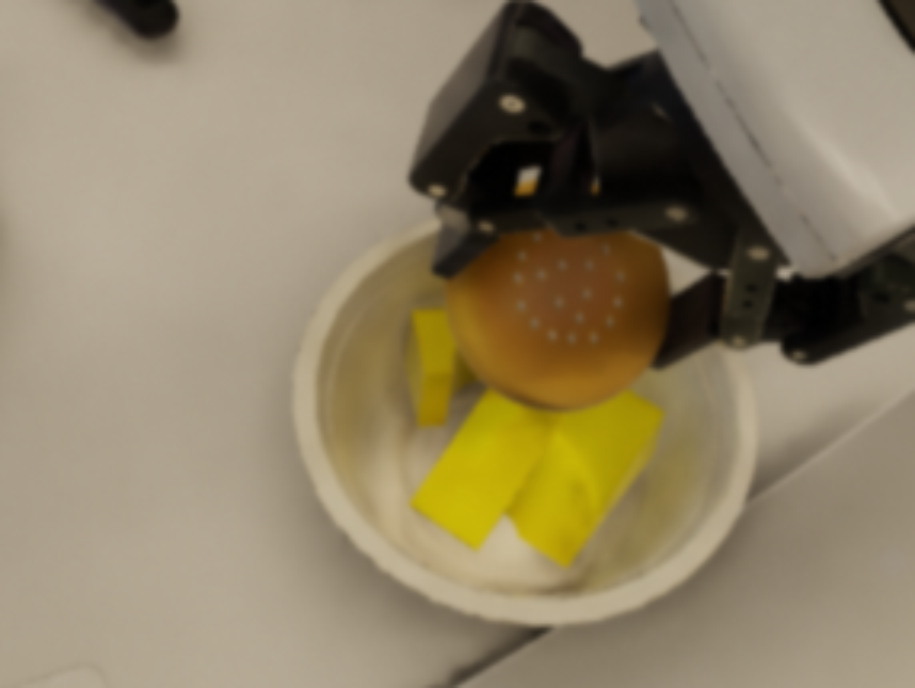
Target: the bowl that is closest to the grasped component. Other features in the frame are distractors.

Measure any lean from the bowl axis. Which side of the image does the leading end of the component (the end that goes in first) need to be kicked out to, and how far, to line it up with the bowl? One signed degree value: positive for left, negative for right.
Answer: -14.6°
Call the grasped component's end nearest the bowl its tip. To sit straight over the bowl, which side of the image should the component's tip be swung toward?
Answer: Right
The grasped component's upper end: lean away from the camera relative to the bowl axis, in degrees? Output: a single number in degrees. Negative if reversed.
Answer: -22.5
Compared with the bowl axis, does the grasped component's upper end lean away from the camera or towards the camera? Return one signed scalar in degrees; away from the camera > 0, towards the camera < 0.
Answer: -22.5
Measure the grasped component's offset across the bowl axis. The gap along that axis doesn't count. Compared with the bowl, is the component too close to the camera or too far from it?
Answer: Too far
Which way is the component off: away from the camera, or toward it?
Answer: away
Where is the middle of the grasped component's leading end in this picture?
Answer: (556, 295)
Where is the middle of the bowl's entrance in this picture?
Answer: (531, 395)
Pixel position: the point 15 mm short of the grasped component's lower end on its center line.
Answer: (571, 289)
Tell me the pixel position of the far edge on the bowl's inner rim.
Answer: (586, 235)
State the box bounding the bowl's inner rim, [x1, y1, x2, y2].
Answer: [315, 223, 735, 598]
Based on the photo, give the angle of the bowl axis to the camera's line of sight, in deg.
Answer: 30.5
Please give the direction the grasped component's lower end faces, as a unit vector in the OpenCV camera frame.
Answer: [-0.21, 0.15, 0.97]
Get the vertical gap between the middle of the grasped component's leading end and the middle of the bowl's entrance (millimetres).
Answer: 27.3
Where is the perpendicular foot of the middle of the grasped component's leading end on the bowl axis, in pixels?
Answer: (546, 352)
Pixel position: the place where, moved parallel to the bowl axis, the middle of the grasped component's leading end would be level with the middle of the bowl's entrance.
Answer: (540, 340)
